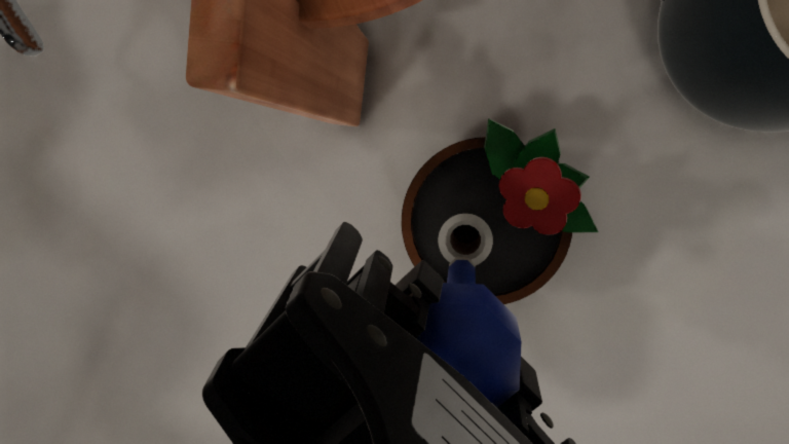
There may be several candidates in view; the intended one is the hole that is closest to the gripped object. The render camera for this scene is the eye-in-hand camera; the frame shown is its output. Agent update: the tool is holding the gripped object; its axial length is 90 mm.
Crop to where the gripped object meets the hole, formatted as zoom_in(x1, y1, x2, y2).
zoom_in(380, 190, 530, 340)
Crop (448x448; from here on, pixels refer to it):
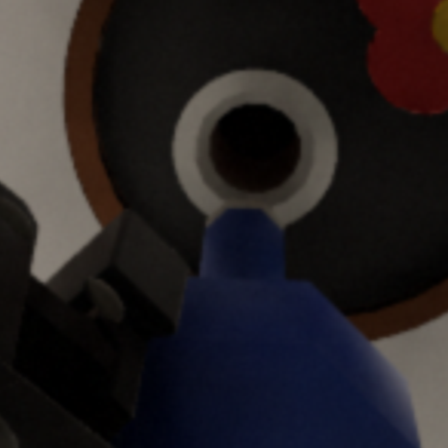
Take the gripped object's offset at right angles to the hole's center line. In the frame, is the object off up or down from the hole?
down
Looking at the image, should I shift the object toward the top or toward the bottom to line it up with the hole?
Shift it toward the top of the image.
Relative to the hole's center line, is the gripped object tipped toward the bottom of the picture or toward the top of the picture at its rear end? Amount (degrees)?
down, 7°
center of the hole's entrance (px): (254, 150)
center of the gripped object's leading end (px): (244, 228)
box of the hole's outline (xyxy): [198, 95, 310, 205]
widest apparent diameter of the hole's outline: 112 px
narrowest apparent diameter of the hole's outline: 109 px
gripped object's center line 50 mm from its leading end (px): (237, 373)
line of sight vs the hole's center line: 8°
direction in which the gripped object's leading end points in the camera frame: [0.13, -0.23, 0.97]
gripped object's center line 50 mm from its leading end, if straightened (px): (234, 316)
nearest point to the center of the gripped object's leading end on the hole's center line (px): (253, 156)
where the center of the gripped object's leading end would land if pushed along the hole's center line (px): (245, 220)
